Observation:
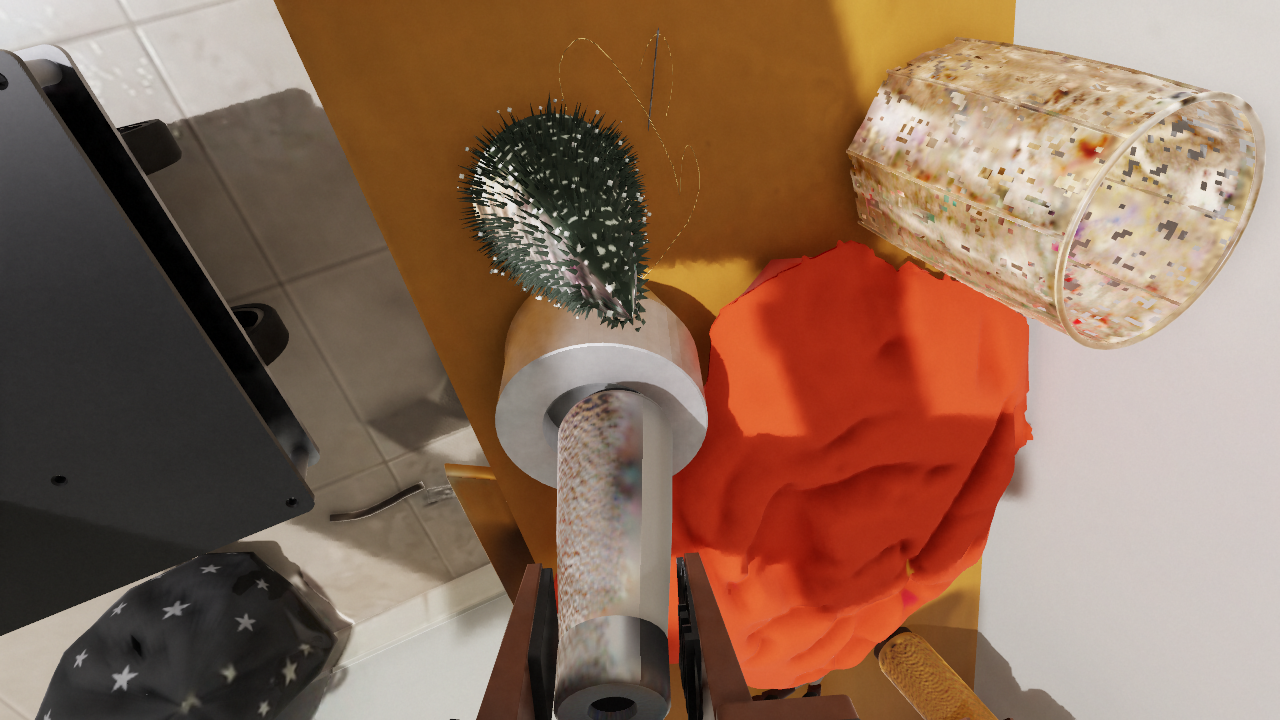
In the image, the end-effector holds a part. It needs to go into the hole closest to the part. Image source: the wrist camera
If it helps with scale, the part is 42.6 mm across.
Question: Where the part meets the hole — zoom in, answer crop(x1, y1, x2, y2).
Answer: crop(330, 50, 1000, 720)
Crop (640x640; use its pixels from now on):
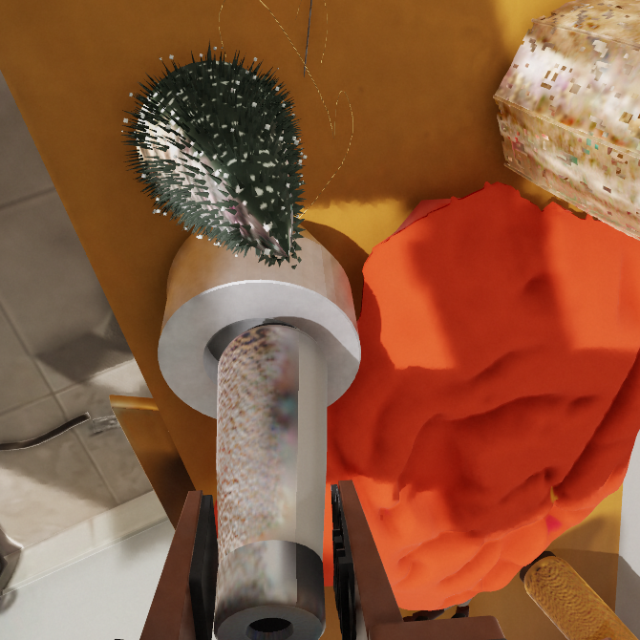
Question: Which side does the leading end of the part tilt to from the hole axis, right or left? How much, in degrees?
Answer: 1° right
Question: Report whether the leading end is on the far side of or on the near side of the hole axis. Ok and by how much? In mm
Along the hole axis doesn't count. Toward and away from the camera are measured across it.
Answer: 10.1 mm to the near side
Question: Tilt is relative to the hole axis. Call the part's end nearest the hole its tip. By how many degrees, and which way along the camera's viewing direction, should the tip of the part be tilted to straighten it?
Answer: 2° toward the camera
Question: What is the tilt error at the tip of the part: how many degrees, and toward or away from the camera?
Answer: 2° away from the camera
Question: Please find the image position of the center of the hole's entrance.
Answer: (260, 361)
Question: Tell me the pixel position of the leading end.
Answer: (272, 352)
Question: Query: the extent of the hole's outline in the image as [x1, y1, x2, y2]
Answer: [202, 318, 316, 399]
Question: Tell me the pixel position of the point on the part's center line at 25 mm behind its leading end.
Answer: (272, 397)
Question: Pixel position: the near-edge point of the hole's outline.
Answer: (259, 317)
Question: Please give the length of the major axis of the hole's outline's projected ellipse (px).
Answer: 114
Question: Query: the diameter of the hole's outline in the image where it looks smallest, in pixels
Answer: 81
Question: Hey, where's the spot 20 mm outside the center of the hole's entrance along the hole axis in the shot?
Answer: (259, 396)
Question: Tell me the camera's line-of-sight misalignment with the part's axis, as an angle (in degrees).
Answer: 41
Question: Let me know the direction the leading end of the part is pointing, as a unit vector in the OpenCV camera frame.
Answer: [-0.03, -0.59, 0.80]
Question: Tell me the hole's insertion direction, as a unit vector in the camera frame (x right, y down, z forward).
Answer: [-0.04, -0.63, 0.78]
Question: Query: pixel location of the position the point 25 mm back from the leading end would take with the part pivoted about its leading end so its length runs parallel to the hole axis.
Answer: (273, 399)
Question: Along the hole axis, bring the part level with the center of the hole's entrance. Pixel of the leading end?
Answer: (272, 343)
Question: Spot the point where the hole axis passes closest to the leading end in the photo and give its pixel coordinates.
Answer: (260, 370)
